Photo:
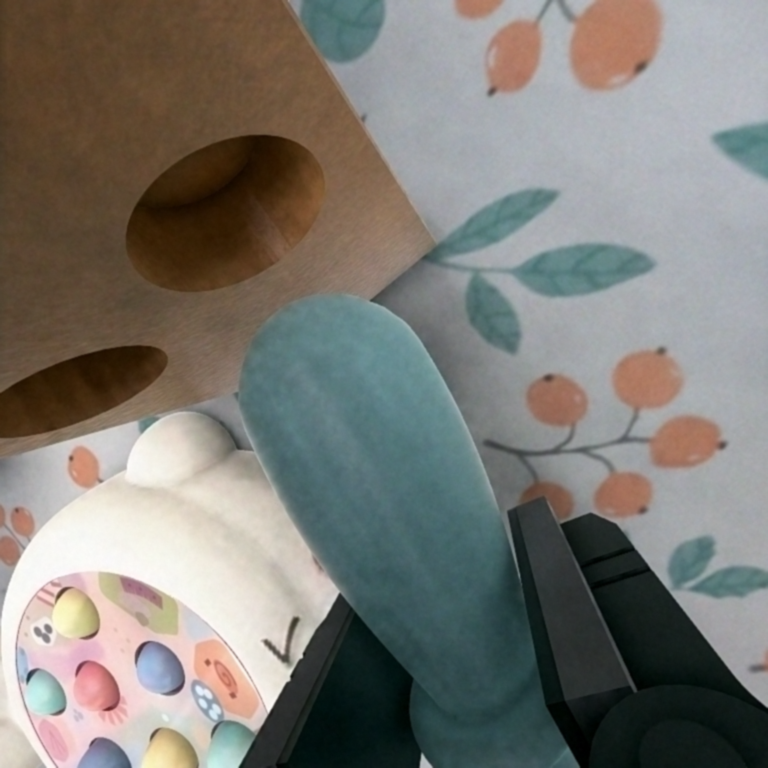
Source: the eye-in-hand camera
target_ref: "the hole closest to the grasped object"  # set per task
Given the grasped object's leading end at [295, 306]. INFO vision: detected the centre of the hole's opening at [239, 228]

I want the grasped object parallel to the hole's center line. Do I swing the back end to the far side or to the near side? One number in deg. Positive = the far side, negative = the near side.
+0.9
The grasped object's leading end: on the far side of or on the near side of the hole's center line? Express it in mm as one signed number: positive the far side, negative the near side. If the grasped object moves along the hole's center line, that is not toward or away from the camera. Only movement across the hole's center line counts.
+2
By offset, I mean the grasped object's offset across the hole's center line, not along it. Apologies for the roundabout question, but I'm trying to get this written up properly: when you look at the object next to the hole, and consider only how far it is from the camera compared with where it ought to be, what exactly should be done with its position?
Move it closer to the camera
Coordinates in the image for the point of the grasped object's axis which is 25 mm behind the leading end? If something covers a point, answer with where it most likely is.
[366, 441]
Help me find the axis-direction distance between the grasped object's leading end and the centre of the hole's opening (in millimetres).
15
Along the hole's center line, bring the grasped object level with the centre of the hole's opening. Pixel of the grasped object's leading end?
[244, 234]
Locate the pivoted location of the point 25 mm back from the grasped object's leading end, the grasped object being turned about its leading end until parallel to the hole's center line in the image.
[382, 430]
